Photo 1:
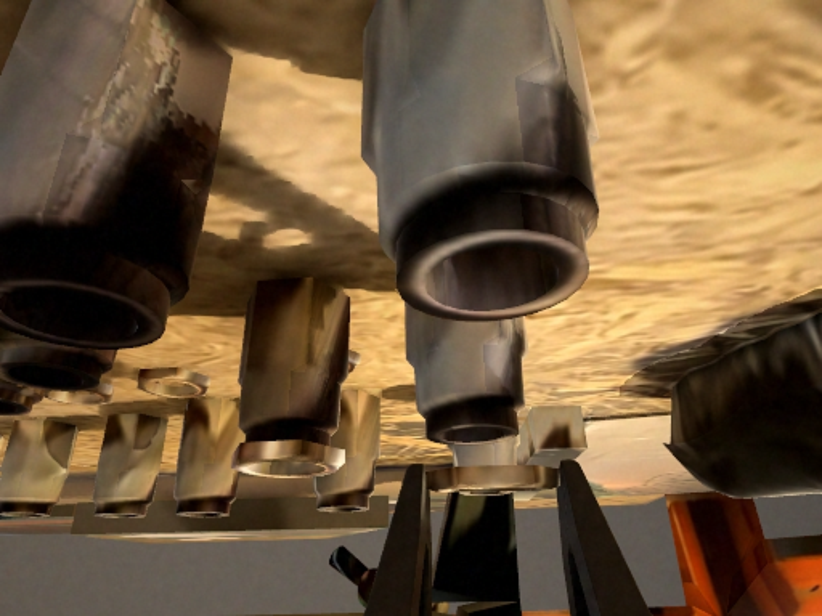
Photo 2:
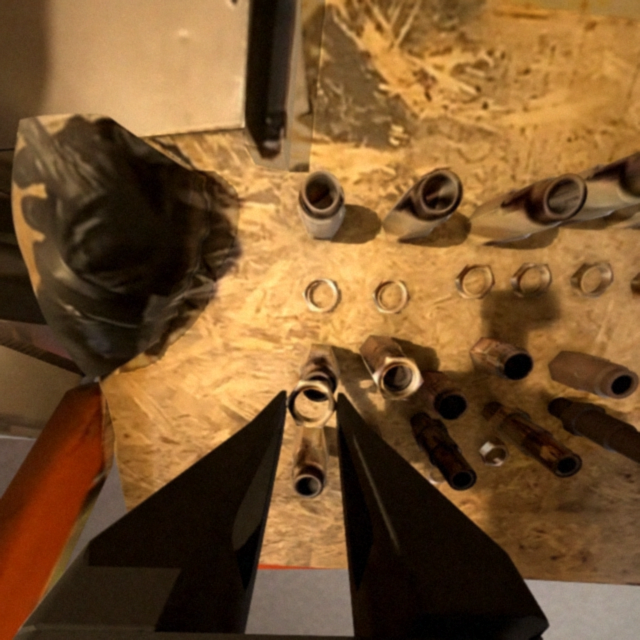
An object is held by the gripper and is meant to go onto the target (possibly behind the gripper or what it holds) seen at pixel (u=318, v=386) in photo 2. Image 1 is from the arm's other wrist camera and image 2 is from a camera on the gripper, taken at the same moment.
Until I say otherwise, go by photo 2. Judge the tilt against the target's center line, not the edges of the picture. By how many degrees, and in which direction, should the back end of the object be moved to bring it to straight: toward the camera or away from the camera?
5.5°, away from the camera

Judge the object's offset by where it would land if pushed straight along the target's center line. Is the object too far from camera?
Yes

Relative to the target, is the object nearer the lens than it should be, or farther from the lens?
Farther

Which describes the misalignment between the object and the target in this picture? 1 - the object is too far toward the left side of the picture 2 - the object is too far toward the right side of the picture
1
